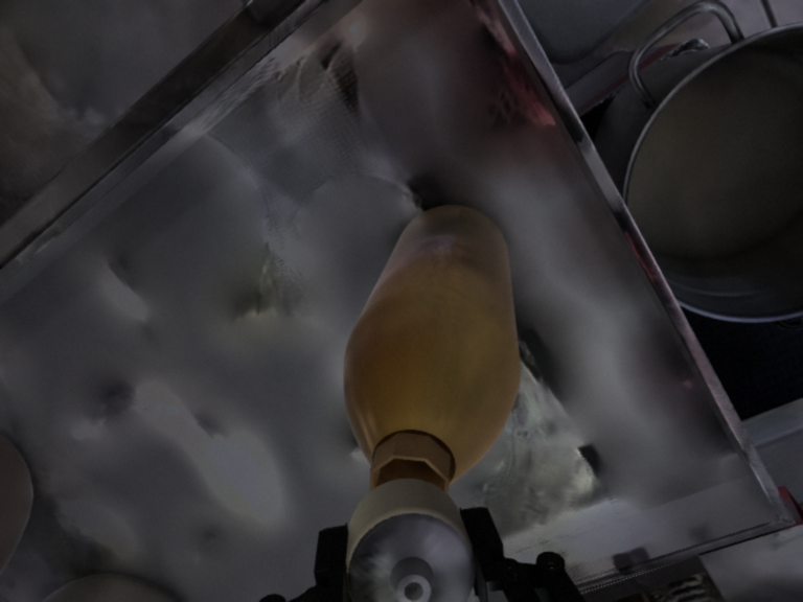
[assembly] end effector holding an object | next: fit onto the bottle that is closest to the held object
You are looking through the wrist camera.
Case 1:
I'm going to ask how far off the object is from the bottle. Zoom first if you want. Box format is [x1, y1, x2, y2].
[230, 292, 540, 602]
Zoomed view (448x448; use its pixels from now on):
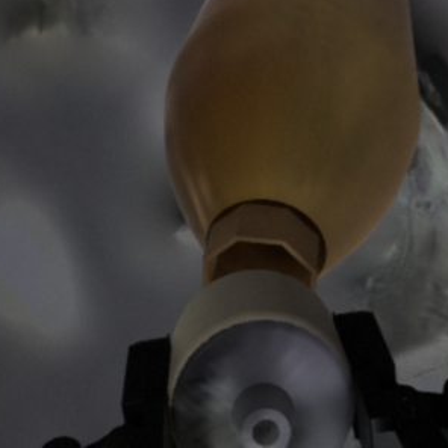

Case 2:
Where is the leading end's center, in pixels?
(255, 349)

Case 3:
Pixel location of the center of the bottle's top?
(258, 283)

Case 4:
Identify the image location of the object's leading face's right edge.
(336, 360)

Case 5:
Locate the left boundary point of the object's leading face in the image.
(172, 338)

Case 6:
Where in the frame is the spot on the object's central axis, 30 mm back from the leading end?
(264, 428)

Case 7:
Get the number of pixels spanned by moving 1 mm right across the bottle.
3.9

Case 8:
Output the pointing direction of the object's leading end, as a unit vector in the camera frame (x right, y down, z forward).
[-0.05, -0.03, 1.00]

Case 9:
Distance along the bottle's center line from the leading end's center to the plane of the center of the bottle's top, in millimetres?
26 mm

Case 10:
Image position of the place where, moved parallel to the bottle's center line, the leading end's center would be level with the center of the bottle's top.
(268, 265)

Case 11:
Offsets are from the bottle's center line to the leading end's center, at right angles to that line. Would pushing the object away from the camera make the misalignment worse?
No

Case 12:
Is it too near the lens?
Yes

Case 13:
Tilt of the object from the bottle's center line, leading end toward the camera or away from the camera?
Away

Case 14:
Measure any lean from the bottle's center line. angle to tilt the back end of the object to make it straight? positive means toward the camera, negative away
-23°

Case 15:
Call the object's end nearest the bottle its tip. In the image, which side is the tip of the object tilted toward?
Left

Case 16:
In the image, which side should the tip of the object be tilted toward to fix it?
Right
